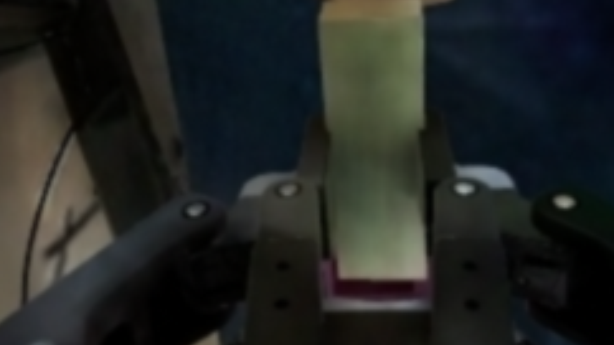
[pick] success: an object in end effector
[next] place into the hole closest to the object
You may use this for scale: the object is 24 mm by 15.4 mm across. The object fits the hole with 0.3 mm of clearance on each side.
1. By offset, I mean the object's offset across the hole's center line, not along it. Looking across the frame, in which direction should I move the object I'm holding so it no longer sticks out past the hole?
To the left.

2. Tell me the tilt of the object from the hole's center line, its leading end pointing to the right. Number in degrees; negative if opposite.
0.0

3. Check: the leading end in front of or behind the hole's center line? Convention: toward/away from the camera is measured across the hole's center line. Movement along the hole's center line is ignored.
In front

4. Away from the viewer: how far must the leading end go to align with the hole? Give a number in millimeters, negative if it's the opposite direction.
2.8

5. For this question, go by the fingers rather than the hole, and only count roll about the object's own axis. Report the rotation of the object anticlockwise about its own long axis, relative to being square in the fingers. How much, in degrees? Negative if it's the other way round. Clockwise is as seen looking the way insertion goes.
-1.9

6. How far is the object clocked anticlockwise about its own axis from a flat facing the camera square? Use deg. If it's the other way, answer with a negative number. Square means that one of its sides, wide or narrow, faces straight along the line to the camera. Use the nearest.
-2.8
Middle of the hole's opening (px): [373, 275]
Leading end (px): [382, 262]
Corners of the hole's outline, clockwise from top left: [331, 259], [413, 255], [419, 292], [331, 296]
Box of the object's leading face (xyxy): [338, 245, 426, 280]
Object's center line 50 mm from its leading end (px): [375, 103]
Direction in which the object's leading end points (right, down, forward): [0.08, 0.91, 0.41]
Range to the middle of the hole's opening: 21.0 cm
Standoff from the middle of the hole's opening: 6.9 mm
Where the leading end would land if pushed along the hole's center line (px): [383, 281]
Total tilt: 0.5°
